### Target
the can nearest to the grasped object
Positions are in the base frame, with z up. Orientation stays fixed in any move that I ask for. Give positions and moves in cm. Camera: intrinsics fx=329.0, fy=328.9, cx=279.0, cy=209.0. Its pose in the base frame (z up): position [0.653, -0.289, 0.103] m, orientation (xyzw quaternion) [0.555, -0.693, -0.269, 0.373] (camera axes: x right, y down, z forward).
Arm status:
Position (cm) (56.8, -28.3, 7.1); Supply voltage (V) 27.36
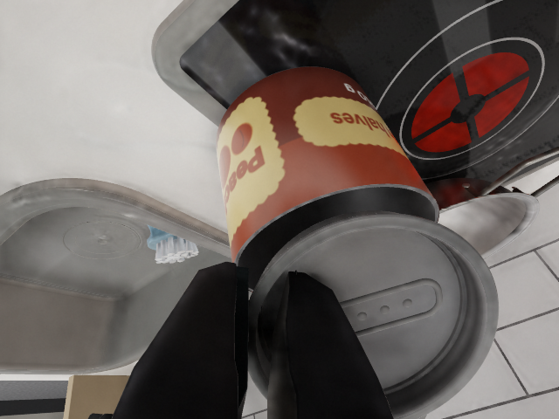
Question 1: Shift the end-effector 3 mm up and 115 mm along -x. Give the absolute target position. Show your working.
Now at (56.8, -28.3, 7.1)
Move by (-11.5, 0.0, 0.3)
x: 56.8 - 11.5 = 45.3
y: -28.3 + 0.0 = -28.3
z: 7.1 + 0.3 = 7.4
=> (45.3, -28.3, 7.4)
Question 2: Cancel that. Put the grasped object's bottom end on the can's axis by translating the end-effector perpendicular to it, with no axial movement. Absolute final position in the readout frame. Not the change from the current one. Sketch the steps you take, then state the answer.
Now at (56.8, -28.3, 7.1)
Move by (0.1, 0.1, 0.0)
x: 56.8 + 0.1 = 56.9
y: -28.3 + 0.1 = -28.2
z: 7.1 + 0.0 = 7.1
=> (56.9, -28.2, 7.1)
